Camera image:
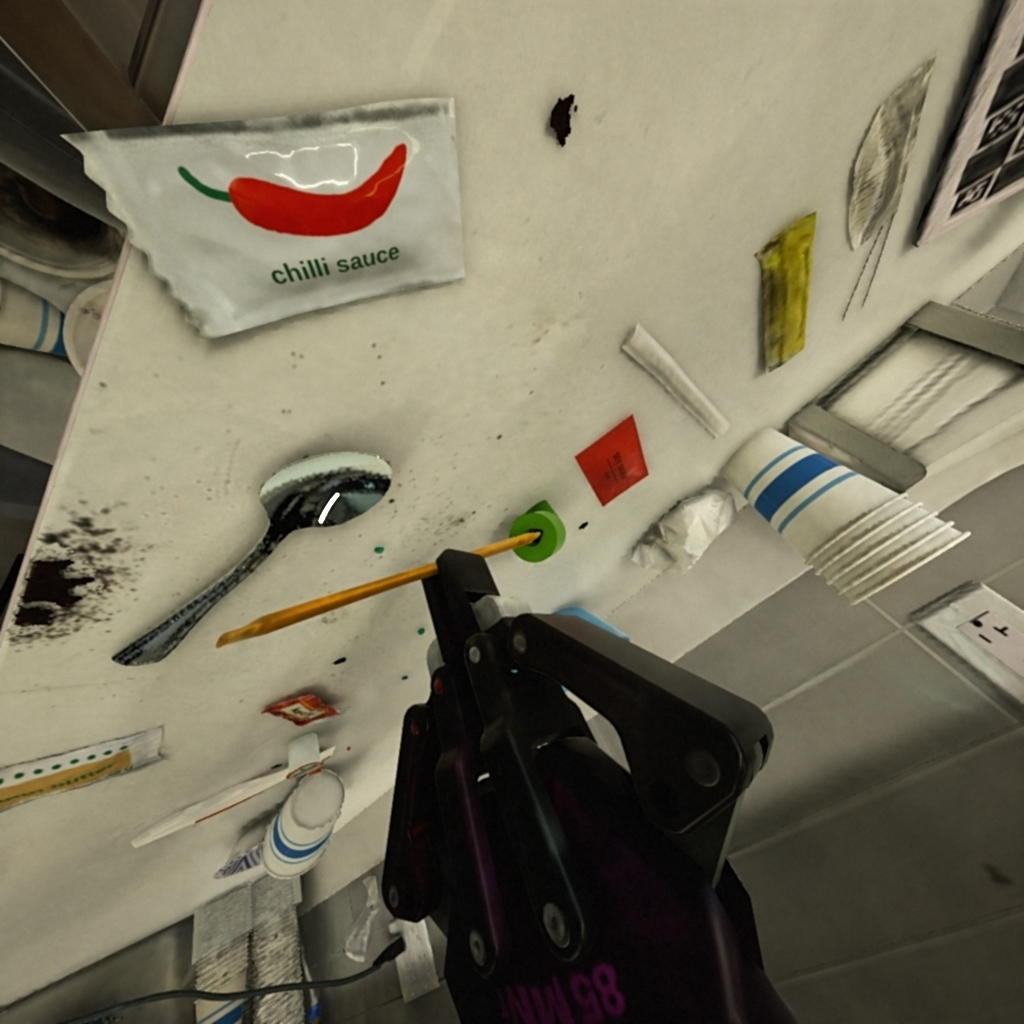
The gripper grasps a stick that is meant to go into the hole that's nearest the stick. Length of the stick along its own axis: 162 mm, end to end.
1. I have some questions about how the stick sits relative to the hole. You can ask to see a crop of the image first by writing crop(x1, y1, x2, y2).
crop(500, 490, 600, 590)
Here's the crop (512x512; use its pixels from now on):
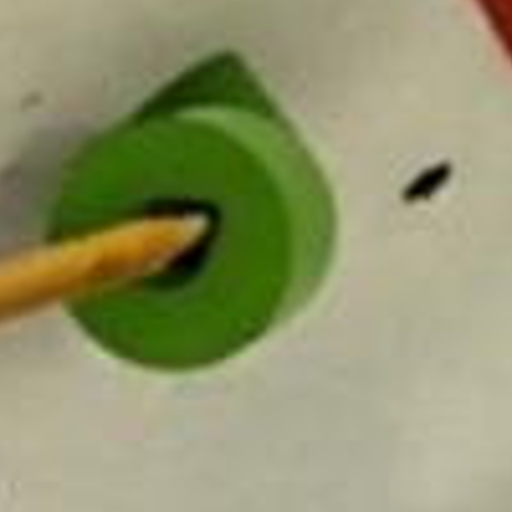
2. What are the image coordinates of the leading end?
(177, 236)
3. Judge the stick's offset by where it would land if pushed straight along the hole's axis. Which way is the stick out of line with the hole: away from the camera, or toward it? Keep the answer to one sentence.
It is out of line toward the camera.
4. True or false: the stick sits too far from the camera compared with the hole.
False
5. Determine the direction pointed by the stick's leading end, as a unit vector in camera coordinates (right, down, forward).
[0.48, -0.08, 0.87]
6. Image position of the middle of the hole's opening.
(165, 243)
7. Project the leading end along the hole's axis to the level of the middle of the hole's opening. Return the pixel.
(200, 228)
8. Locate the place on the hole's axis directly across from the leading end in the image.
(141, 252)
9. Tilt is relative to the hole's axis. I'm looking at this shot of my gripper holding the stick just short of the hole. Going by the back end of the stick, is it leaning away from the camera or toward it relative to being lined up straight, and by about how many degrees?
Away from the camera, 10°
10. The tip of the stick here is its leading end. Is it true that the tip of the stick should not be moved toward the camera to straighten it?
Yes
